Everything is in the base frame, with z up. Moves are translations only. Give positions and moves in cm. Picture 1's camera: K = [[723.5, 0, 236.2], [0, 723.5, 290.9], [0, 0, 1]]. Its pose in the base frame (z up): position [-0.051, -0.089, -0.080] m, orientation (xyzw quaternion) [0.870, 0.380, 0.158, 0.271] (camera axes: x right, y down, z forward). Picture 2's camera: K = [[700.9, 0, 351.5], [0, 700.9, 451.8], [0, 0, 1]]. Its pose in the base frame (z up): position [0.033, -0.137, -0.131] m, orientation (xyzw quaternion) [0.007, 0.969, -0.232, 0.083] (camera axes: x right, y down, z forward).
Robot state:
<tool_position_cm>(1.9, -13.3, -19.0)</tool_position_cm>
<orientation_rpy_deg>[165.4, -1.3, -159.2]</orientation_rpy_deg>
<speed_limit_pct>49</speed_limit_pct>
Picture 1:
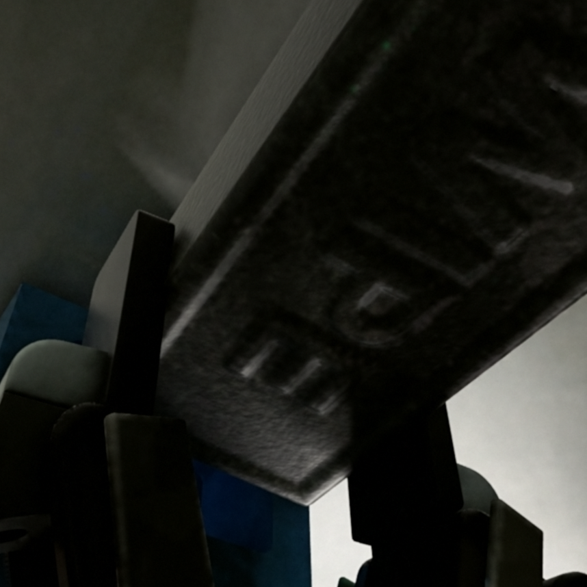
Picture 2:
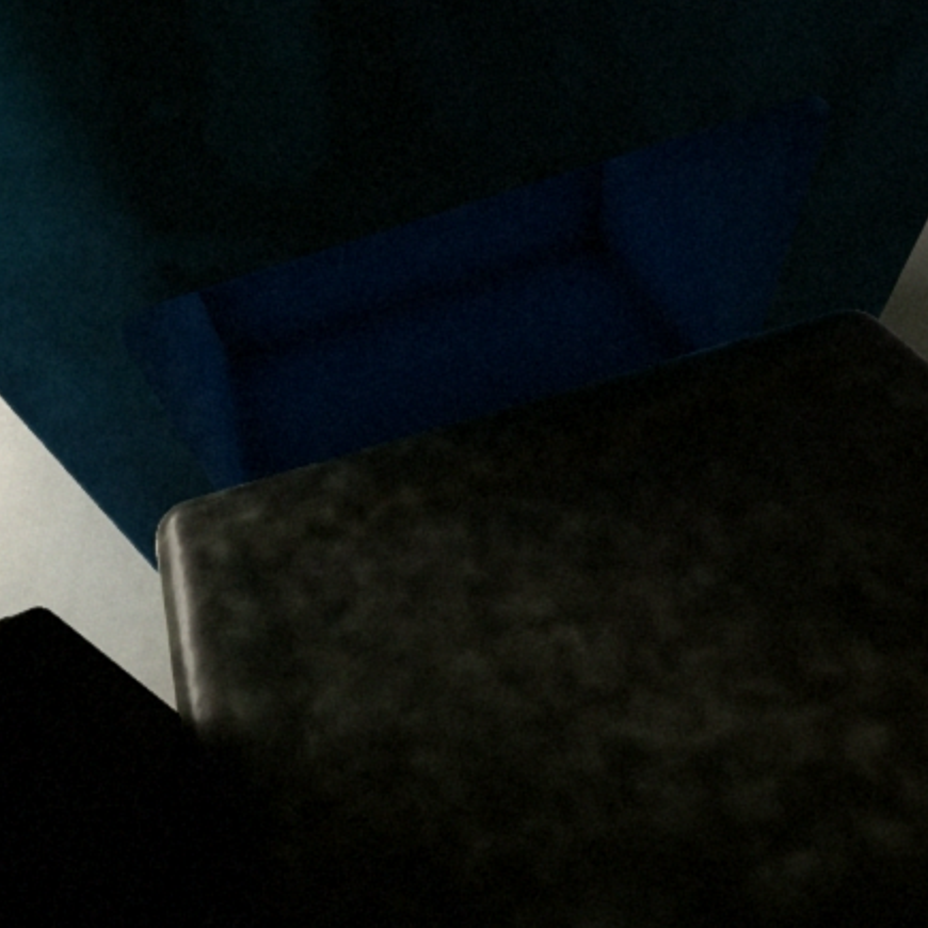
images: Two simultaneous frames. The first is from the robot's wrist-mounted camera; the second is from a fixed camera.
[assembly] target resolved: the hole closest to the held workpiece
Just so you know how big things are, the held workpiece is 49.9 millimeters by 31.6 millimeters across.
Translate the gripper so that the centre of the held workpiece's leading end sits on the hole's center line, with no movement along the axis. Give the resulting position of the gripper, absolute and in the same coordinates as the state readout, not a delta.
(1.7, -13.5, -18.5)
